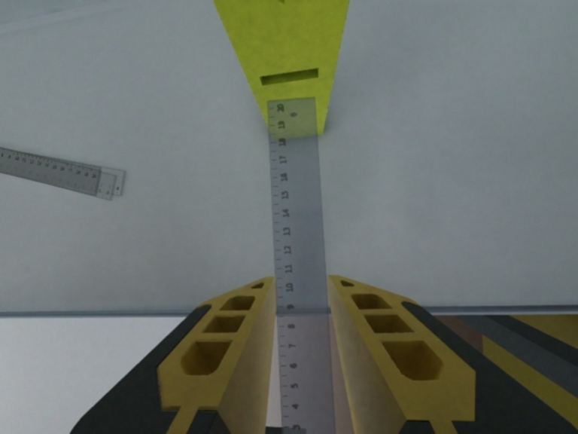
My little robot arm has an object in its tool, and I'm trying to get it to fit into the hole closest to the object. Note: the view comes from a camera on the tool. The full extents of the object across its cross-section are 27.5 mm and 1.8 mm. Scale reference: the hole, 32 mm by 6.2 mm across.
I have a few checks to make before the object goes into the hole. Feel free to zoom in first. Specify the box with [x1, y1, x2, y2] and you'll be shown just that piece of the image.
[180, 30, 430, 280]
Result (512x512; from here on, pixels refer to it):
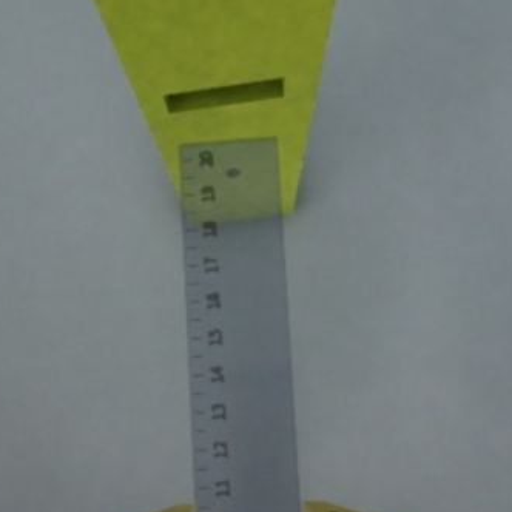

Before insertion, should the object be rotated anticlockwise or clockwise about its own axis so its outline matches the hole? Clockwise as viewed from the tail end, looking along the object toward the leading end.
anticlockwise

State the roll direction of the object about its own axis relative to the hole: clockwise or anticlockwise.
clockwise

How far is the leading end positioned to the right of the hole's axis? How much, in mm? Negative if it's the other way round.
0

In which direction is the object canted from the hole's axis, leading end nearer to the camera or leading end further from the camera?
further

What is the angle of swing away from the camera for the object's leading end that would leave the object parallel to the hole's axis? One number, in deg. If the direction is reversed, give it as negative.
-3

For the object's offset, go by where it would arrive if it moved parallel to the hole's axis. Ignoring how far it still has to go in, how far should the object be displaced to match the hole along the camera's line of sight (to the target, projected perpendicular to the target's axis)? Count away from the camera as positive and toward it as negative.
-5 mm

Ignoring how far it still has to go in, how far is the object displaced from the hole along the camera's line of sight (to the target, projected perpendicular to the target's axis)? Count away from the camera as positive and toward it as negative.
+5 mm

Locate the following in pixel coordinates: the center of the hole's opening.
[224, 96]

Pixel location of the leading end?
[227, 142]

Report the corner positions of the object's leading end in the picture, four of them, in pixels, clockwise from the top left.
[178, 143], [277, 135], [276, 140], [179, 148]

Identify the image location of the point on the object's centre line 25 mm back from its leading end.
[232, 229]

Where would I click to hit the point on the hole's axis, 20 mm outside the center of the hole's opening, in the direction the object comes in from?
[228, 170]

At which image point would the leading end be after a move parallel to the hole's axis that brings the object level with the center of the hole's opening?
[225, 109]

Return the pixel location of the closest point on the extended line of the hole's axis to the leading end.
[226, 130]
